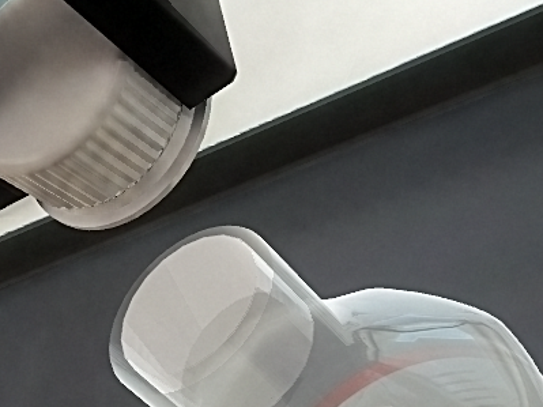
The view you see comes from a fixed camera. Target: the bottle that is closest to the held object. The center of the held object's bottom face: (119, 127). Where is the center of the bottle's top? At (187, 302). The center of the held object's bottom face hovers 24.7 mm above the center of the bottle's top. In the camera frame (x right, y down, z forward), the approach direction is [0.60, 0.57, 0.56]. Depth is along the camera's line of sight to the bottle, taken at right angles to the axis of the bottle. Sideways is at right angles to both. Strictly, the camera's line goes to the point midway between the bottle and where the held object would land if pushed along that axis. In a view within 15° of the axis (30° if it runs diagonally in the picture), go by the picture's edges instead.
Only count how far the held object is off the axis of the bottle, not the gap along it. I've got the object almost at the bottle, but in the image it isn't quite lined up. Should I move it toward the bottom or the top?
bottom
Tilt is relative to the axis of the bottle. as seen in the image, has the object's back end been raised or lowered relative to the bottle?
it's been lowered.
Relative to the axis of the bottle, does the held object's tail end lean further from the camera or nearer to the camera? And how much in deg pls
Nearer, 15°
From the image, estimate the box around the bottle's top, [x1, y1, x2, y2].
[120, 234, 257, 375]
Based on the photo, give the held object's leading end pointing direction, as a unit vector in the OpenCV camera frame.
[0.58, 0.34, 0.74]
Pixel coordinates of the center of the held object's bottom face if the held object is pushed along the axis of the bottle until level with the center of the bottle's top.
(232, 243)
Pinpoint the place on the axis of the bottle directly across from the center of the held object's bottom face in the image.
(69, 190)
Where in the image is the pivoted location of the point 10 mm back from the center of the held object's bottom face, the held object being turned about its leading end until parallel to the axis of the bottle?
(68, 74)
